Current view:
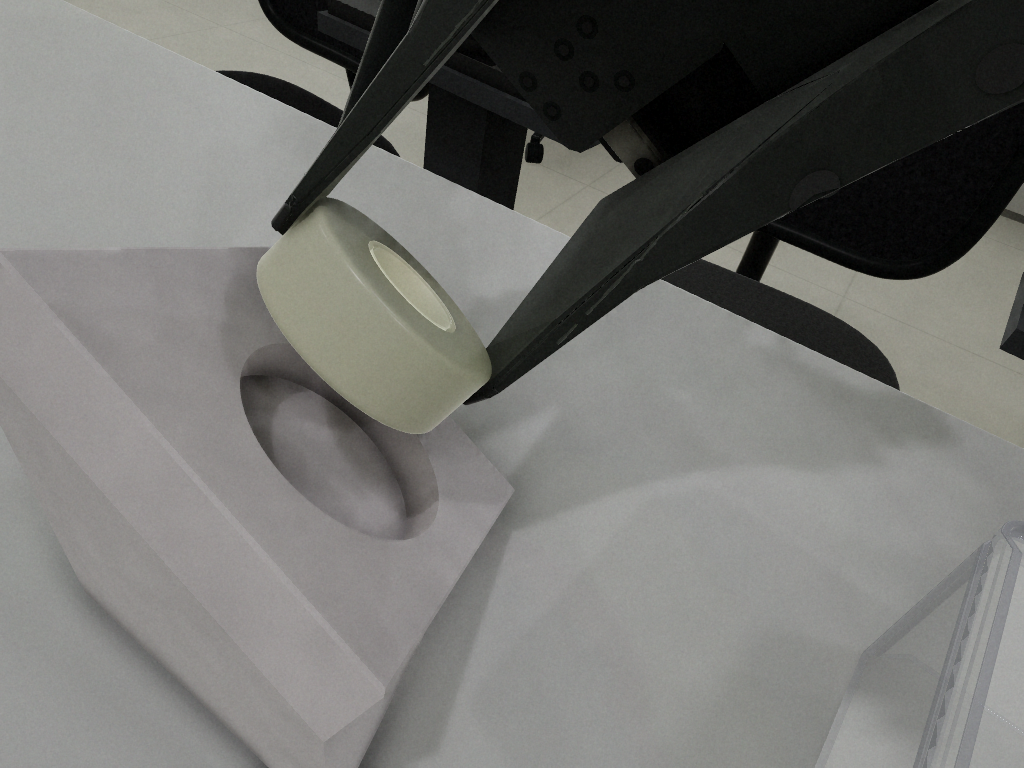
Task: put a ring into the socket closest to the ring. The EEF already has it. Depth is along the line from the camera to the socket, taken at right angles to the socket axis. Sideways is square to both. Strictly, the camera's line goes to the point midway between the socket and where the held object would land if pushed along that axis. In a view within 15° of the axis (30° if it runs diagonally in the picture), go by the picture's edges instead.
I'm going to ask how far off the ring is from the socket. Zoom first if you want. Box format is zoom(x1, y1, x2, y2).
zoom(50, 120, 550, 620)
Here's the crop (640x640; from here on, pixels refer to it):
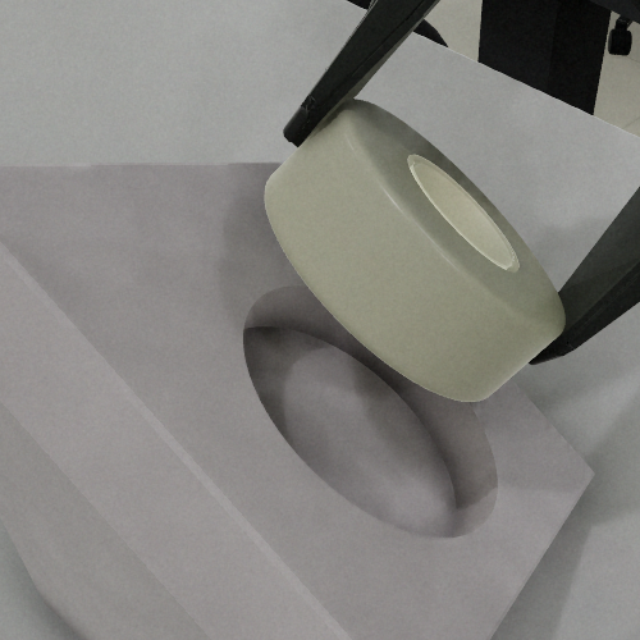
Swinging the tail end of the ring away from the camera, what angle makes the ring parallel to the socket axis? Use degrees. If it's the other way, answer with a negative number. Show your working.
If it were straight, the ring would be seen about 65° from end-on
It's seen about 70° from end-on
Its tail end leans 70 - 65 = 5° further from the camera, so its leading end points nearer to the camera
Answer: -5
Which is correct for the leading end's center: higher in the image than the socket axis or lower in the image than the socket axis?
Higher
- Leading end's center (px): (384, 288)
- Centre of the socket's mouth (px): (382, 404)
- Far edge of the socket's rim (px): (427, 352)
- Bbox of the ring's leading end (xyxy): [259, 175, 490, 406]
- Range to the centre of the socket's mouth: 14.6 cm
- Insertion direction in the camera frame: [-0.72, 0.63, 0.30]
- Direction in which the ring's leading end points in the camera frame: [-0.74, 0.64, 0.20]
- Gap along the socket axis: 14.0 mm
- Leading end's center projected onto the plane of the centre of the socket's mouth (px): (329, 344)
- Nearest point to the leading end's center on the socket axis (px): (439, 350)
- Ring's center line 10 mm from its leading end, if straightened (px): (426, 246)
